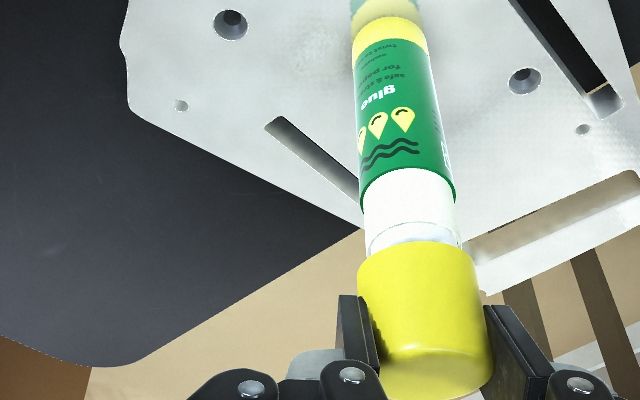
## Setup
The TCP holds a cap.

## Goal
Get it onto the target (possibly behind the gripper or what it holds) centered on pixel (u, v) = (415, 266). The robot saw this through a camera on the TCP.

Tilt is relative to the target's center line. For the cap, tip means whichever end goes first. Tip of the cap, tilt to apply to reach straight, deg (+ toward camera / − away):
-5.3°

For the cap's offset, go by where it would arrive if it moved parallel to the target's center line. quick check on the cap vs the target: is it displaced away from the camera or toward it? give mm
toward the camera, 5 mm

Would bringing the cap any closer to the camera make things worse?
Yes

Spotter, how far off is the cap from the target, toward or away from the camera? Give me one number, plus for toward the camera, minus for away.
+5 mm
